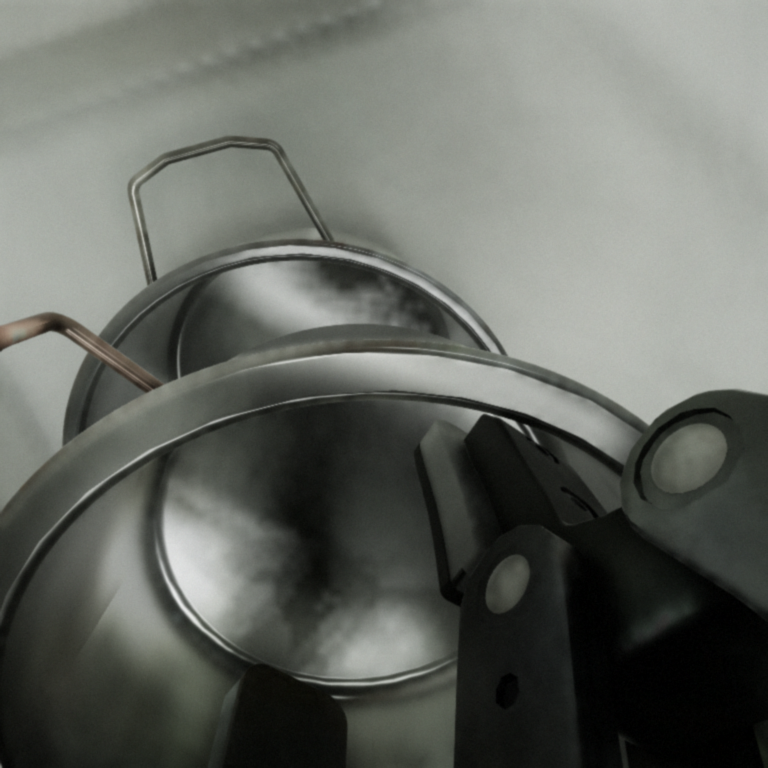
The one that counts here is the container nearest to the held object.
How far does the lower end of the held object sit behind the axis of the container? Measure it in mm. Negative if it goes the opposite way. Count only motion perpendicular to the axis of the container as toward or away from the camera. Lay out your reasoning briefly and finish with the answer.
Leading end at (359, 529), container at (306, 476)
Gap along the axis ≈ 9.3 mm
Pushed straight in, it lands at (357, 504)
Its miss has a component of 29.1 px away from the viewer
Scale that way ≈ 4.17 px/mm
Offset = 29.1 / 4.17 = 7.0 mm
Answer: +7.0

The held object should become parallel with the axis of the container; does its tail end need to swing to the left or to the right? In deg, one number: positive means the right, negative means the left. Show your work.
Leading end at (359, 529)
30 mm back along its center line: (366, 641)
If it were straight, that would be at (368, 642)
The difference has a component of 2.4 px to the left
At about 6.63 px/mm, that's 2.4 / 6.63 = 0.4 mm
Its tail end leans asin(0.4 / 30) = 1° that way, so its leading end points to the right
Answer: +1
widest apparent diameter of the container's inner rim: 438 px
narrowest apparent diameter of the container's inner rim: 385 px
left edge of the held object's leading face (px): (145, 534)
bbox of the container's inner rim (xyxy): [79, 259, 517, 645]
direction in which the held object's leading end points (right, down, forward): [-0.07, -0.33, 0.94]
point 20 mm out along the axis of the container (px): (302, 531)
